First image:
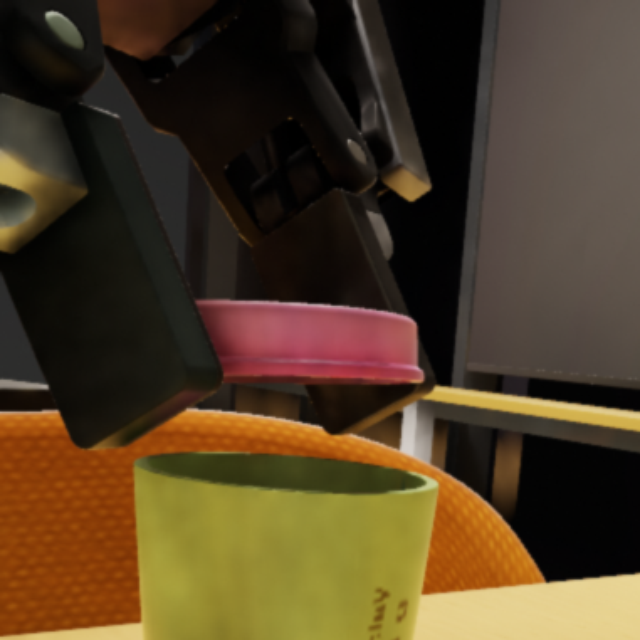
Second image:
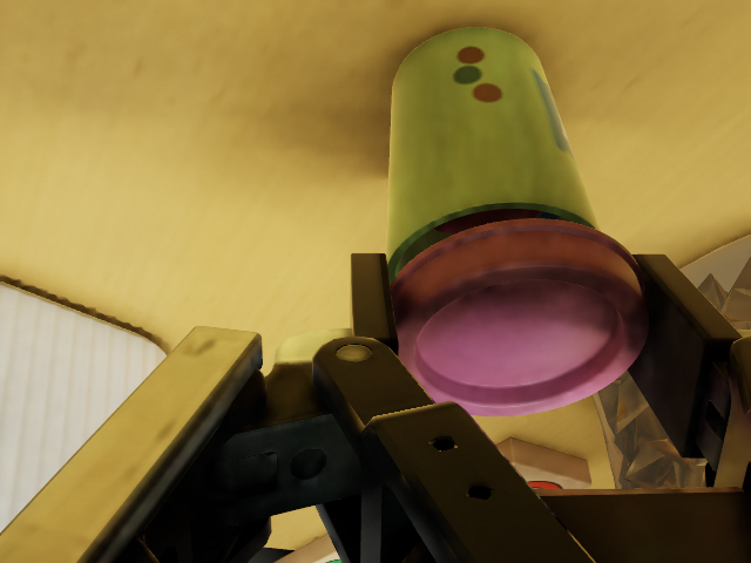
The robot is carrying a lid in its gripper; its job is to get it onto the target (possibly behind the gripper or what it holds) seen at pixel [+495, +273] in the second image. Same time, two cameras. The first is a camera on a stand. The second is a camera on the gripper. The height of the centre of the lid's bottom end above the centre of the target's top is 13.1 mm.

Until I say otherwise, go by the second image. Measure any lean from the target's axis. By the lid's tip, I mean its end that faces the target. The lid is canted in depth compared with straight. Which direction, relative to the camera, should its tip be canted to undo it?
Toward the camera

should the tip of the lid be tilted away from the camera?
no

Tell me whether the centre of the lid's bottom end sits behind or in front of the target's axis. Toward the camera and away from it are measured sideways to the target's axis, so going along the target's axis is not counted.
in front

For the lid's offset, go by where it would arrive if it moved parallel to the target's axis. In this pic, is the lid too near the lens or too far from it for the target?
Too near
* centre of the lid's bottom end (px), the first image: (263, 379)
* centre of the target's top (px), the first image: (292, 470)
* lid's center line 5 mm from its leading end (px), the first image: (262, 346)
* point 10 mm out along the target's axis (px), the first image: (296, 404)
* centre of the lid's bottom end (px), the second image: (511, 309)
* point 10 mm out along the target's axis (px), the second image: (501, 314)
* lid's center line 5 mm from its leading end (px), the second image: (514, 330)
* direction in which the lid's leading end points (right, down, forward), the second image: [-0.04, -0.76, 0.65]
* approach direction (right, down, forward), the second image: [-0.04, -0.82, 0.57]
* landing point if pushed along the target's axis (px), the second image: (502, 253)
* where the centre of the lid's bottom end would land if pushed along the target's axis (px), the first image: (258, 464)

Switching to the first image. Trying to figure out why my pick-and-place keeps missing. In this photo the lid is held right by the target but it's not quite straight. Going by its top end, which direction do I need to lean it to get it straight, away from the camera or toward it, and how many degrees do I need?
Toward the camera, 3°

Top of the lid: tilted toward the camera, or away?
Away

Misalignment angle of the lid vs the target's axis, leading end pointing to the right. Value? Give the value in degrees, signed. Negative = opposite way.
5

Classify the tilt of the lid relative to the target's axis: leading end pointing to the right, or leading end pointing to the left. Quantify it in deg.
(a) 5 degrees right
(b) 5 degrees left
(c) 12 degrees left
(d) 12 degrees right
a

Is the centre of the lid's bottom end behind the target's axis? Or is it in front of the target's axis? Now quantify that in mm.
behind, 4.5 mm

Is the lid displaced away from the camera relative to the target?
Yes
